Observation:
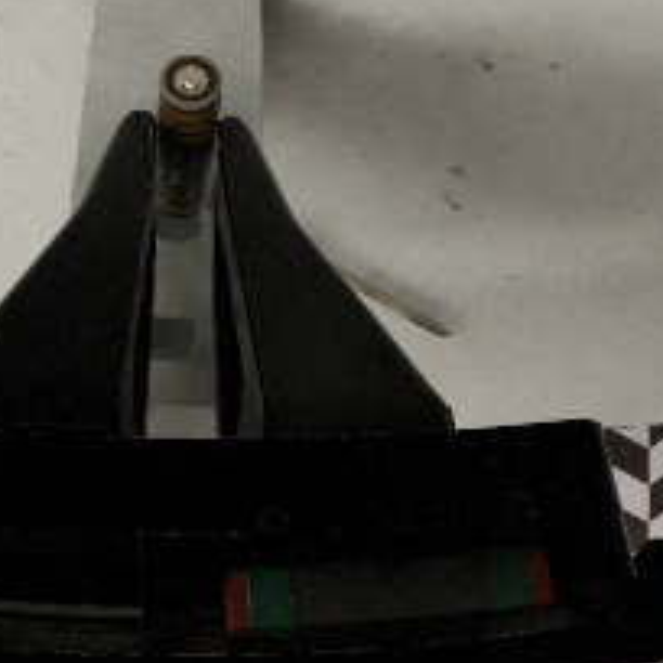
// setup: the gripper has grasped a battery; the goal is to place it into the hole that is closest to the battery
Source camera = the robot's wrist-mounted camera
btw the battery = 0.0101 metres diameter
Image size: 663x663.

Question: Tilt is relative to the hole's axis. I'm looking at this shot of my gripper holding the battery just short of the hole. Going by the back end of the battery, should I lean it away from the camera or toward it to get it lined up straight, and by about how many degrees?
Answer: Away from the camera, 5°
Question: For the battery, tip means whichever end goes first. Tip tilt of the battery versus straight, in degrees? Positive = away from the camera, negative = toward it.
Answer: +5°
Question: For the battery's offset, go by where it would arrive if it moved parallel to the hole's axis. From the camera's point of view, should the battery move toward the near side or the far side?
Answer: Toward the near side.
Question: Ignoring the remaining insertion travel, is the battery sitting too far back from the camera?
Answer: Yes.
